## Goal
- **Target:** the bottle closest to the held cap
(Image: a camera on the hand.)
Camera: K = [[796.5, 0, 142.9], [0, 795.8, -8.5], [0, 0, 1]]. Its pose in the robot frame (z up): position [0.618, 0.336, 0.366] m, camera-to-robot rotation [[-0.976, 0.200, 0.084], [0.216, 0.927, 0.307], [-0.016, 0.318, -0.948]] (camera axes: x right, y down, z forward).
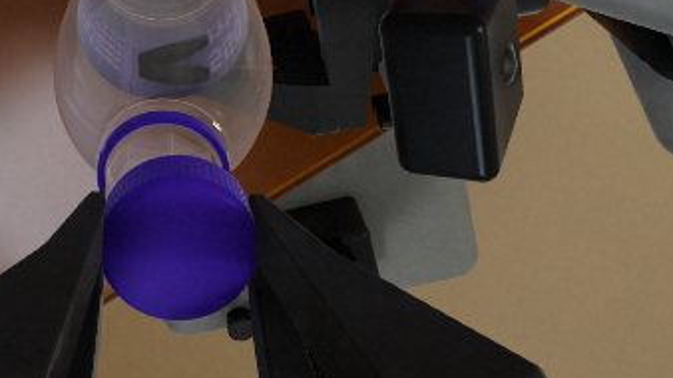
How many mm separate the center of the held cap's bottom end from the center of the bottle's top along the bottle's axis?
6.6 mm
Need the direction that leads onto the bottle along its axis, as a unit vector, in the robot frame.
[0.00, 0.00, -1.00]
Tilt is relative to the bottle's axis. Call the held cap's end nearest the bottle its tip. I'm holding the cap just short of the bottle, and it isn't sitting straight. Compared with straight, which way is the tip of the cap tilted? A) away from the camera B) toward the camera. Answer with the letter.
A
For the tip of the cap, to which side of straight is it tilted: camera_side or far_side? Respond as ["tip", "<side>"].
["tip", "far_side"]
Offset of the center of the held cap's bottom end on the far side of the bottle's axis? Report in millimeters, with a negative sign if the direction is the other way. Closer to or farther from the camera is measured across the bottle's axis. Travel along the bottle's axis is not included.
0.0
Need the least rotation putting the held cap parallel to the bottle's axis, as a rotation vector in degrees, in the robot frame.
[-4, 2, 0]
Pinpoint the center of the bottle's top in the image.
(163, 203)
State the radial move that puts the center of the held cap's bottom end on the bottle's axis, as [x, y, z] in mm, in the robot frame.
[2.5, -0.5, 0.0]
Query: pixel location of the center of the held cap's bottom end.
(176, 222)
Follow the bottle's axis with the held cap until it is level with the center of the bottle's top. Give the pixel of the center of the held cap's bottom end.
(176, 203)
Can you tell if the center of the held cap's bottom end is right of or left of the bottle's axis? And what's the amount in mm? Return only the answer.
2.5 mm right
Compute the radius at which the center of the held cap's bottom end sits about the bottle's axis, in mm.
2.5
